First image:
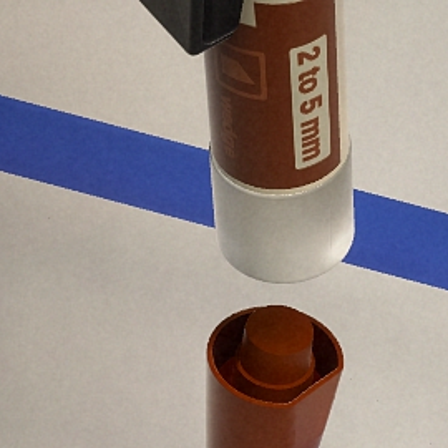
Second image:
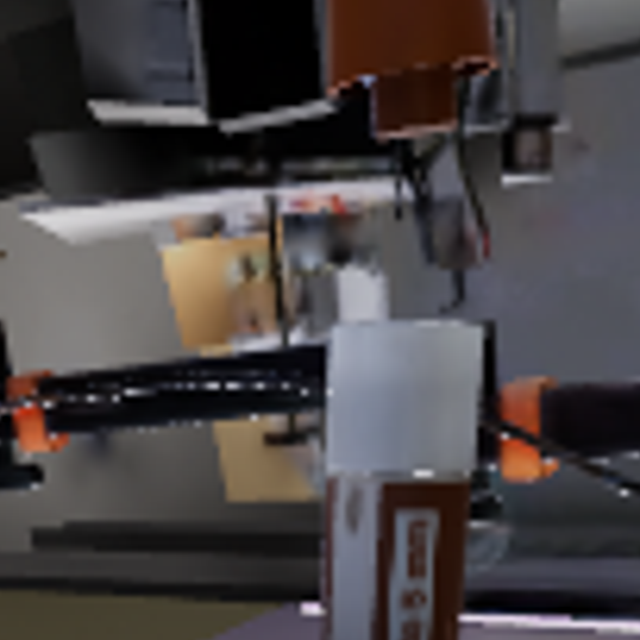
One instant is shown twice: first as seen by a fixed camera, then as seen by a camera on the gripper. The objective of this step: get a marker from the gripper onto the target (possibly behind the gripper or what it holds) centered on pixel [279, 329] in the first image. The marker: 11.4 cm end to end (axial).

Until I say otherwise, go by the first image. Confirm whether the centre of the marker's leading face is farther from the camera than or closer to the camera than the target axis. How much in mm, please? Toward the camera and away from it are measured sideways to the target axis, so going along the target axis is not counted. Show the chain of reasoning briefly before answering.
The first image: leading end at (285, 233), target at (279, 329)
The second image: leading end at (407, 324), target at (416, 131)
Let g be the gap along the axis, d the offset away from the first image's camera, and s the offset to the right in the first image
s ≈ -1.2 mm
In the first image it looks 12.3 mm out along the axis: 0.69 g + 0.72 d = 12.3
In the second image it looks 20.1 mm out along the axis: 1.0 g - 0.05 d + 0.07 s = 20.1
Solving: g = 20.1 mm, d = -2.2 mm
Answer: 2.2 mm closer
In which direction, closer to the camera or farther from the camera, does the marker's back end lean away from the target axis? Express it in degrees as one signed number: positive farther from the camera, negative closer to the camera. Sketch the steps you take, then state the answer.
Leading end at (285, 233)
30 mm back along its center line: (275, 67)
If it were straight, that would be at (312, 60)
The difference has a component of 10.2 px closer to the camera
At about 5.48 px/mm, that's 10.2 / 5.48 = 1.9 mm
Its back end leans asin(1.9 / 30) = 4° that way, so its leading end points farther from the camera
Answer: -4
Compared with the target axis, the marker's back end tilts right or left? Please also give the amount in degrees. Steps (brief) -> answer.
Leading end at (285, 233)
30 mm back along its center line: (275, 67)
If it were straight, that would be at (312, 60)
The difference has a component of 35.3 px left
At about 8.19 px/mm, that's 35.3 / 8.19 = 4.3 mm
Its back end leans asin(4.3 / 30) = 8° that way, so its leading end points right
Answer: 8° left
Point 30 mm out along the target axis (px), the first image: (305, 167)
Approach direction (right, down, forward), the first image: [-0.14, 0.65, 0.74]
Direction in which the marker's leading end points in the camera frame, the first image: [0.01, 0.62, 0.78]
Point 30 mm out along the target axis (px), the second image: (435, 409)
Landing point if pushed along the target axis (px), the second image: (392, 135)
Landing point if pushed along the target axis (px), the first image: (268, 339)
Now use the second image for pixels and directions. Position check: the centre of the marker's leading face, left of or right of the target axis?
Left
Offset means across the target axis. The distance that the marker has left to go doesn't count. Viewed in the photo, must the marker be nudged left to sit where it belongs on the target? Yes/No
No
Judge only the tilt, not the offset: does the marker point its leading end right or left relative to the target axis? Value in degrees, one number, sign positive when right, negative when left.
8
